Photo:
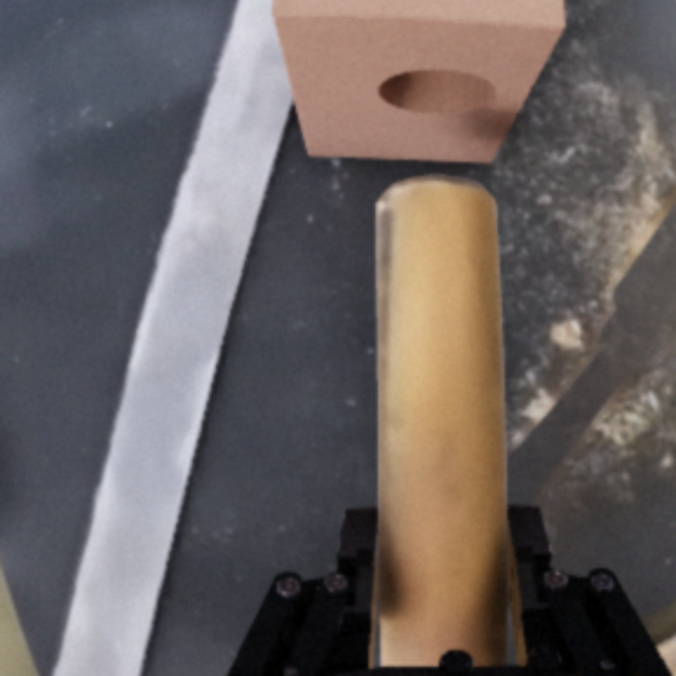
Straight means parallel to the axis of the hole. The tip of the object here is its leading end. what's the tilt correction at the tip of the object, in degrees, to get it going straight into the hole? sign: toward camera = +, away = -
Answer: +7°
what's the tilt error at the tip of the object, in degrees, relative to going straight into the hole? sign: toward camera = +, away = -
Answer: -7°
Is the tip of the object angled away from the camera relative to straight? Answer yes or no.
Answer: yes
